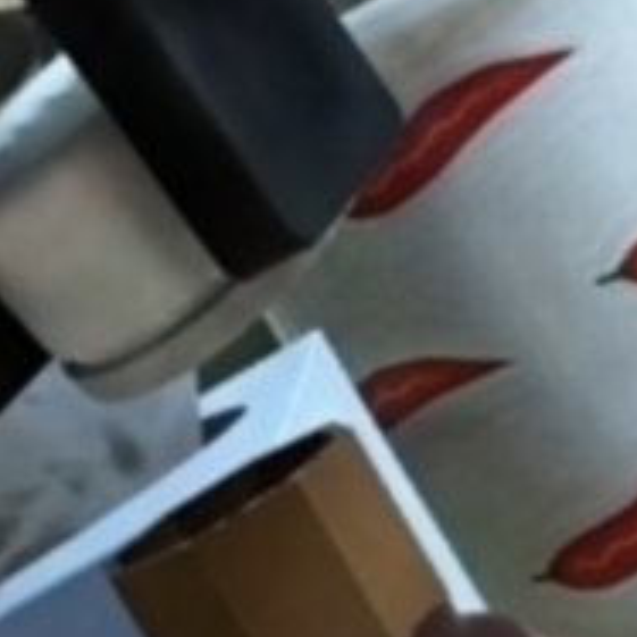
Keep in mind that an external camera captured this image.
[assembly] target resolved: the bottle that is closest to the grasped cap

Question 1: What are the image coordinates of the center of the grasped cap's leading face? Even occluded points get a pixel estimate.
(225,266)
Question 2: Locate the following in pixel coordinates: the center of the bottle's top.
(224,497)
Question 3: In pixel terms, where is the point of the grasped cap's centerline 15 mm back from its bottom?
(99,135)
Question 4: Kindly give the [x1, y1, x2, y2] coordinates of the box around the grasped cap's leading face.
[86, 136, 368, 406]
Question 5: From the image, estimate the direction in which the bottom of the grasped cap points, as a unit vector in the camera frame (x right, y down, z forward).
[0.61, 0.70, 0.39]
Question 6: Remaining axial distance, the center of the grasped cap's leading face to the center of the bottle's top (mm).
16.8 mm
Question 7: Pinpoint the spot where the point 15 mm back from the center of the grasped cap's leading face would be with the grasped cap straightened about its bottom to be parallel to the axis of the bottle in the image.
(130,106)
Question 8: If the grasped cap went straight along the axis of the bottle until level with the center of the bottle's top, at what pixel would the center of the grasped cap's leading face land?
(330,442)
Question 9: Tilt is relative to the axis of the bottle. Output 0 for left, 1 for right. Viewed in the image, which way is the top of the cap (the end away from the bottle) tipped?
0
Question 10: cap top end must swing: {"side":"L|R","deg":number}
{"side":"R","deg":13}
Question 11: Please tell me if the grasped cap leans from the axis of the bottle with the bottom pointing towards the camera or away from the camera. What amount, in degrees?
Away, 15 degrees
